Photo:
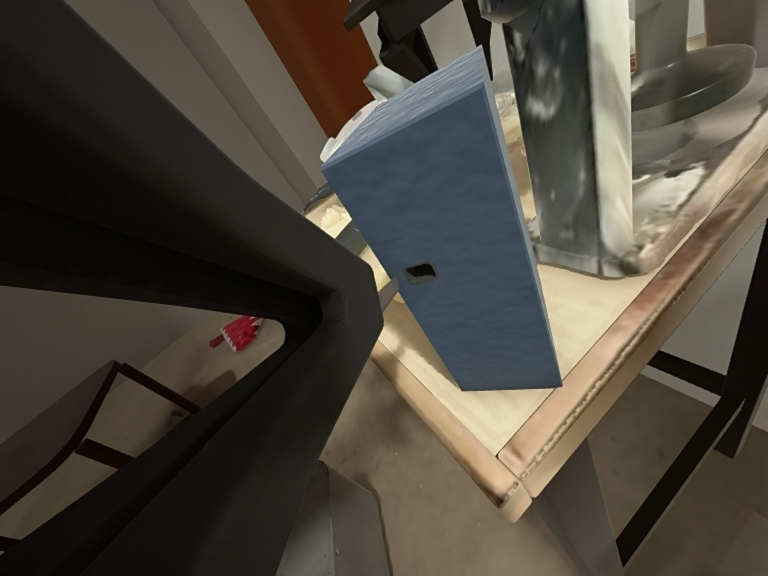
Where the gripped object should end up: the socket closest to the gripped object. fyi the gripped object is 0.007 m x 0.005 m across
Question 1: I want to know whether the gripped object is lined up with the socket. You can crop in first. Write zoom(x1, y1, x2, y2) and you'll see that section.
zoom(320, 230, 450, 360)
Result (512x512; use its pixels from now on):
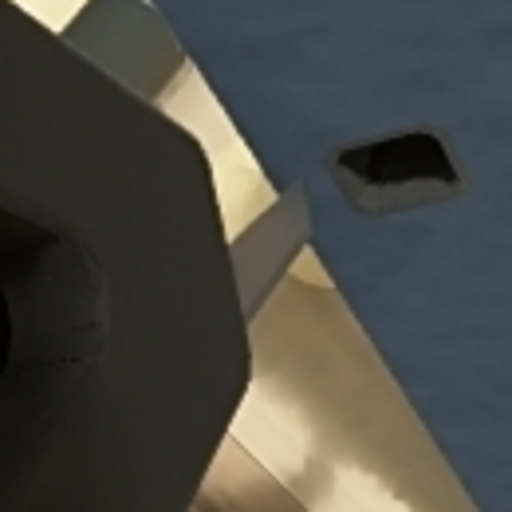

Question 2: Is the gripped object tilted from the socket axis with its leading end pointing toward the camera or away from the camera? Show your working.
Leading end at (306, 179)
10 mm back along its center line: (255, 255)
If it were straight, that would be at (277, 277)
The difference has a component of 13.6 px toward the camera
At about 10.11 px/mm, that's 13.6 / 10.11 = 1.3 mm
Its rear end leans asin(1.3 / 10) = 7° that way, so its leading end points away from the camera
Answer: away

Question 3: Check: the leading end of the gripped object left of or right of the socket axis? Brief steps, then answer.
Leading end at (306, 179), socket at (396, 172)
Gap along the axis ≈ 0.9 mm
Pushed straight in, it lands at (309, 170)
Its miss has a component of 85.5 px left
Scale that way ≈ 13.81 px/mm
Offset = 85.5 / 13.81 = 6.2 mm
Answer: left

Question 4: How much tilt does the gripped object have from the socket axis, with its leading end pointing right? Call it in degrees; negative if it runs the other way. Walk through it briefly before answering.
Leading end at (306, 179)
10 mm back along its center line: (255, 255)
If it were straight, that would be at (277, 277)
The difference has a component of 26.8 px left
At about 15.01 px/mm, that's 26.8 / 15.01 = 1.8 mm
Its rear end leans asin(1.8 / 10) = 10° that way, so its leading end points right
Answer: +10

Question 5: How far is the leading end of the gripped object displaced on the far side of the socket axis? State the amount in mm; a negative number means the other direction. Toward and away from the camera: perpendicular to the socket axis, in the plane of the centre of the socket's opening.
+1.9

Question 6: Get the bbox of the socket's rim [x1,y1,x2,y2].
[329, 127, 464, 213]

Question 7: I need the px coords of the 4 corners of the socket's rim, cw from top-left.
(329, 154), (432, 127), (464, 190), (363, 213)

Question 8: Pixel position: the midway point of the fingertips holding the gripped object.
(154, 301)

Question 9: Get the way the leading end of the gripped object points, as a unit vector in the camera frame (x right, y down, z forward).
[0.38, -0.53, 0.76]

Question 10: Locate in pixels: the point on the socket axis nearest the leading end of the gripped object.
(395, 181)

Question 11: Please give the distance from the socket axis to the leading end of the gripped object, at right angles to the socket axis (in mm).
6.5 mm
